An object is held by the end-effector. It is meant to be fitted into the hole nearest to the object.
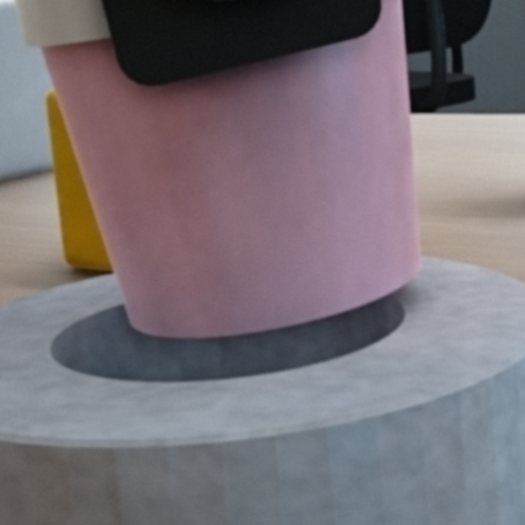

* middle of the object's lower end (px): (276, 288)
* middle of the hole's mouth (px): (229, 325)
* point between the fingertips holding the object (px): (228, 50)
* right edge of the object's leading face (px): (421, 259)
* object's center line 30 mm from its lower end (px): (237, 91)
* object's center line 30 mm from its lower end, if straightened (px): (258, 88)
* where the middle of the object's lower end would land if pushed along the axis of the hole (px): (277, 303)

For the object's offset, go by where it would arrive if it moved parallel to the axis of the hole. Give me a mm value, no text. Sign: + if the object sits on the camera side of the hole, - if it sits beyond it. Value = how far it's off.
-10

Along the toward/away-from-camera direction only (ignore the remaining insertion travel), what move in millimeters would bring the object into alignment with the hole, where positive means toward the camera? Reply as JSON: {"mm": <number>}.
{"mm": 10}
